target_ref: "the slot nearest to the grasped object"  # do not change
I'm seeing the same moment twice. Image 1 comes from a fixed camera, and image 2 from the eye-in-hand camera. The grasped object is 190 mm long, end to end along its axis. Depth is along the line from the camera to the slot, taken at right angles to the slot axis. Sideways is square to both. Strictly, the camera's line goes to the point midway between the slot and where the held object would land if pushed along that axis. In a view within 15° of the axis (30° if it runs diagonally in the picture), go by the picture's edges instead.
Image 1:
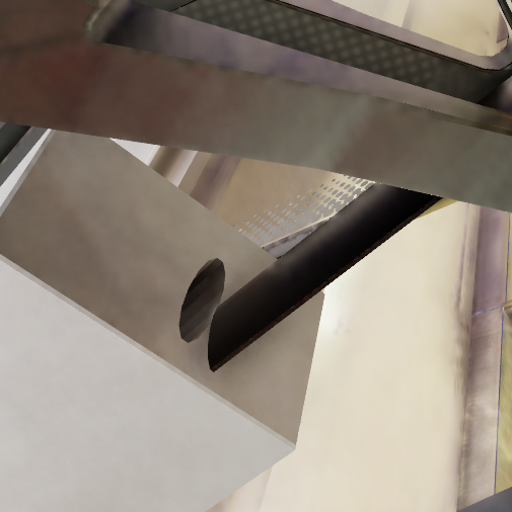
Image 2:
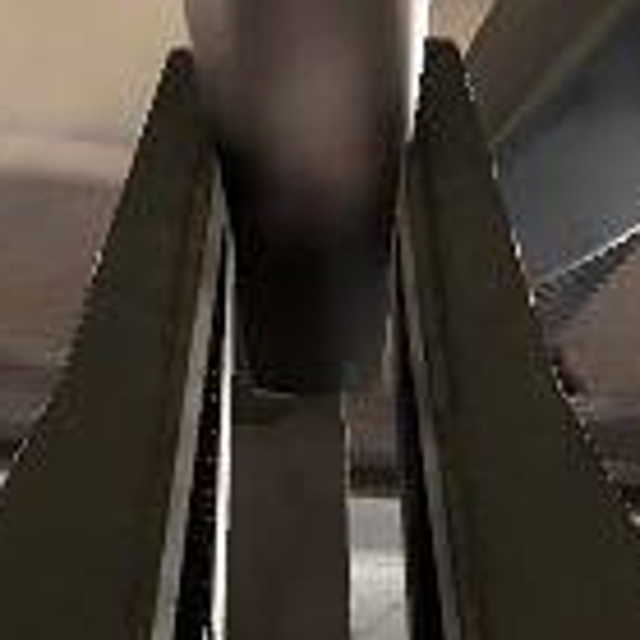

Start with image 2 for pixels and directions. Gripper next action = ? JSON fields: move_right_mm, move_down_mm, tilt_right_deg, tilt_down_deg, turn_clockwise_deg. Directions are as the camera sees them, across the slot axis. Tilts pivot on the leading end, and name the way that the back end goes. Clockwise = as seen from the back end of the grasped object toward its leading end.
{"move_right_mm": -9.7, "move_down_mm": 2.1, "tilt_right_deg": 14, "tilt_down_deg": 8, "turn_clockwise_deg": 0}
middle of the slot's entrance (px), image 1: (203, 298)
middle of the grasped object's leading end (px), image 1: (217, 336)
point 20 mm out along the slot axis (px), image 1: (287, 223)
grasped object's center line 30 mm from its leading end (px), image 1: (385, 206)
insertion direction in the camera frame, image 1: [-0.65, 0.55, 0.52]
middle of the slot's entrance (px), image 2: (236, 403)
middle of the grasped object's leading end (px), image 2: (316, 384)
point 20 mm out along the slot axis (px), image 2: (265, 376)
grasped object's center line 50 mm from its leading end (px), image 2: (311, 219)
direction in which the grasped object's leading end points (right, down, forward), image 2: [0.05, 0.49, 0.87]
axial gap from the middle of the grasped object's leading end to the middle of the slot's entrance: 5 mm
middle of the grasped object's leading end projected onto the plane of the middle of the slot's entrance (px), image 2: (309, 389)
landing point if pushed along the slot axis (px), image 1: (198, 352)
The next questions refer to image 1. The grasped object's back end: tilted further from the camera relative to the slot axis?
yes
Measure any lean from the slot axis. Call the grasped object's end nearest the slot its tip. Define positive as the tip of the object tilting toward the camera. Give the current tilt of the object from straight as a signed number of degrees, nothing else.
16
